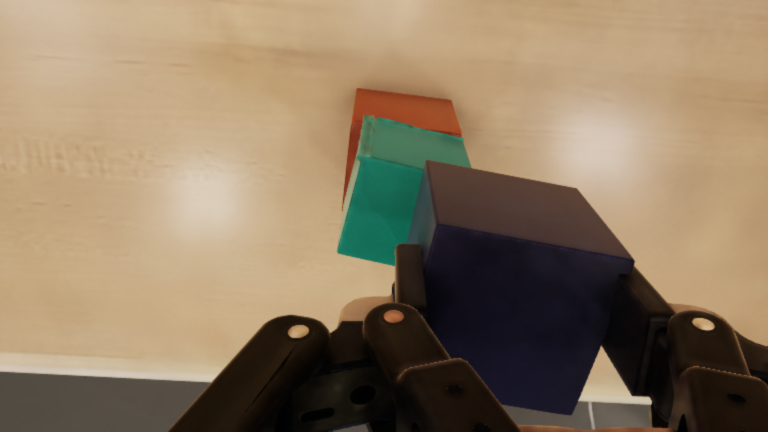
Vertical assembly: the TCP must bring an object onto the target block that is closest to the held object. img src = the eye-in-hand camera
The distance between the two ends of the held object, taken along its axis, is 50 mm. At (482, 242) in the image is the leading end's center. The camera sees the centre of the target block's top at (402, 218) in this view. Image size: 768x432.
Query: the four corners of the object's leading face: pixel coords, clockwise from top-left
(425, 158), (577, 187), (533, 316), (394, 292)

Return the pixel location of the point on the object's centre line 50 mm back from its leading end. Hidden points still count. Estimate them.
(508, 328)

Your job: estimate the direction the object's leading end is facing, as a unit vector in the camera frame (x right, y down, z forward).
[0.02, -0.40, 0.92]

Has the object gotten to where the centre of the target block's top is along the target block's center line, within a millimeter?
No

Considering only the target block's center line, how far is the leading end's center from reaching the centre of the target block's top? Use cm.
3.26 cm

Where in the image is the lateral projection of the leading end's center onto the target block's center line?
(404, 264)

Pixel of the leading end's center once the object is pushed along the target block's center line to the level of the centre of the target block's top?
(470, 198)

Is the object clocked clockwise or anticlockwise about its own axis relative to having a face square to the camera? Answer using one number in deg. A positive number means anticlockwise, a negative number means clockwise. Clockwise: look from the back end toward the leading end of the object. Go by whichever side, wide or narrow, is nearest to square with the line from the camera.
-30

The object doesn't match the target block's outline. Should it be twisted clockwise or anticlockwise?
clockwise

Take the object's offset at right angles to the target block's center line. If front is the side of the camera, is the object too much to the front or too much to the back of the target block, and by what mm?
Too much to the front, 4.1 mm.

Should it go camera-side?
No.

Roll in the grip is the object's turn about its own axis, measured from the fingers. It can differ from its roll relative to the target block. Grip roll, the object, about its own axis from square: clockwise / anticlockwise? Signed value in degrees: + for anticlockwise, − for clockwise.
-10
